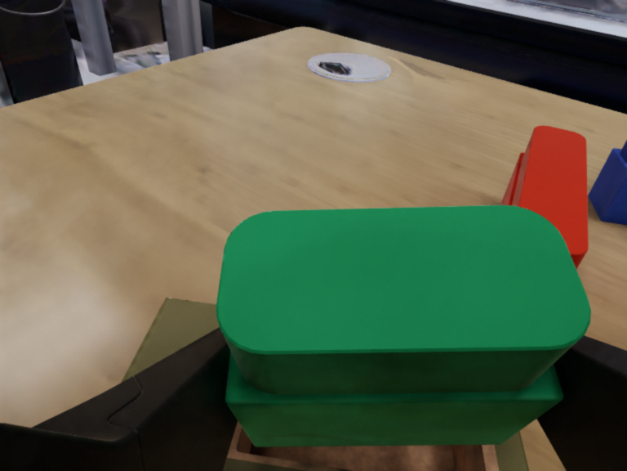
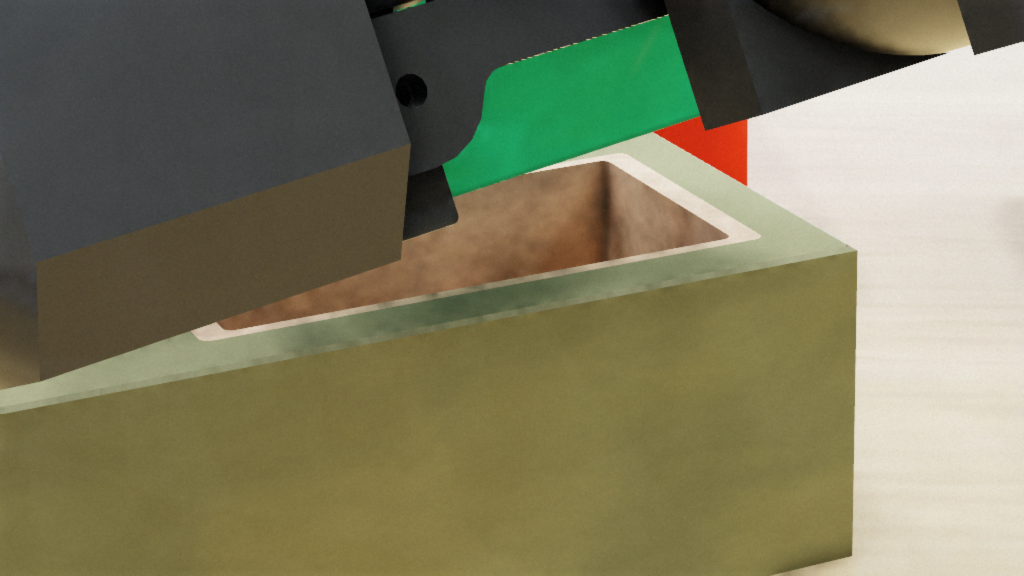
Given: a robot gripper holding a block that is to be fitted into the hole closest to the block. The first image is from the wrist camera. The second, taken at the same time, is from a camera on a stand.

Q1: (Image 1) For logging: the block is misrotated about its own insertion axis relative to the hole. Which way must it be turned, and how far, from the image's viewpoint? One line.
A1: clockwise 8 degrees
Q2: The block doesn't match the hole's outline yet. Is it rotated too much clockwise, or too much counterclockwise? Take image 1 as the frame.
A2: It's rotated too much counterclockwise.
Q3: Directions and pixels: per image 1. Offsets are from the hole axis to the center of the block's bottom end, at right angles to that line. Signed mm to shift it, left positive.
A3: 0.9 mm
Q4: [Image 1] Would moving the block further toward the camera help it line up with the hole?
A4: No
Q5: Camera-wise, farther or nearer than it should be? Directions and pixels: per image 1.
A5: Nearer
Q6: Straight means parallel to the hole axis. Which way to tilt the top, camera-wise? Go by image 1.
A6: Away from the camera.
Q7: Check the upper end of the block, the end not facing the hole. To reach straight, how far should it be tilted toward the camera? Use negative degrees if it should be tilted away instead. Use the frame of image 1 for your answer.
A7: -16°
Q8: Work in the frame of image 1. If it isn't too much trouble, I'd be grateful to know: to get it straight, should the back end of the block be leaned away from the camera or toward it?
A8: Away
